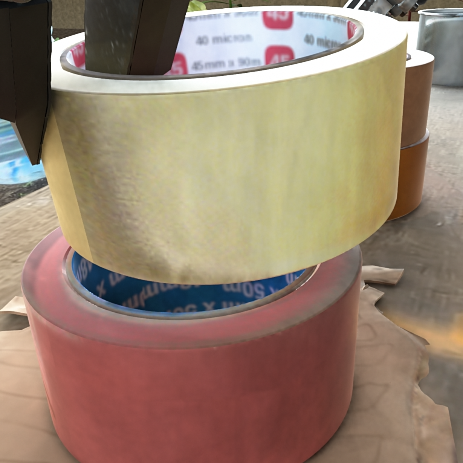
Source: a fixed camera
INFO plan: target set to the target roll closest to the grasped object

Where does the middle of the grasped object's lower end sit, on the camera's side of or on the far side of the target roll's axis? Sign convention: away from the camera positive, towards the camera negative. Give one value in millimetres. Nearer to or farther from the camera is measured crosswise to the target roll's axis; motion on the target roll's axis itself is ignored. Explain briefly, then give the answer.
Bottom at (227, 190), target roll at (194, 245)
Gap along the axis ≈ 15.2 mm
Pushed straight on, it lands at (229, 234)
Its miss has a component of 9.1 px away from the camera
Scale that way ≈ 1.4 px/mm
Offset = 9.1 / 1.4 = 6.5 mm
Final answer: 6.5
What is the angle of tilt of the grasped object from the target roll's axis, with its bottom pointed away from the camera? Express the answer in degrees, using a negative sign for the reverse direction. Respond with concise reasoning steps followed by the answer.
If it were straight, the grasped object would be seen about 69° from end-on
It's seen about 64° from end-on
Its top leans 69 - 64 = 5° towards the camera, so its bottom points away from the camera
Final answer: 5
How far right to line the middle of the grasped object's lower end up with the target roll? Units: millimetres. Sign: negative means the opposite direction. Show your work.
Bottom at (227, 190), target roll at (194, 245)
Gap along the axis ≈ 15.2 mm
Pushed straight on, it lands at (229, 234)
Its miss has a component of 35.9 px right
Scale that way ≈ 3.18 px/mm
Offset = 35.9 / 3.18 = 11.3 mm
Final answer: -11.3
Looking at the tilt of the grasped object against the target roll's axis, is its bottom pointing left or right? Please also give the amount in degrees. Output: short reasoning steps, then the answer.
Bottom at (227, 190)
30 mm back along its center line: (217, 94)
If it were straight, that would be at (223, 91)
The difference has a component of 6.4 px left
At about 3.53 px/mm, that's 6.4 / 3.53 = 1.8 mm
Its top leans asin(1.8 / 30) = 3° that way, so its bottom points right
Final answer: Right, 3°
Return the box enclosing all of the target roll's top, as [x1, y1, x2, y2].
[21, 186, 361, 347]
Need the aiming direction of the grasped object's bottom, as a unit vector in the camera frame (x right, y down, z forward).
[0.08, 0.86, 0.50]
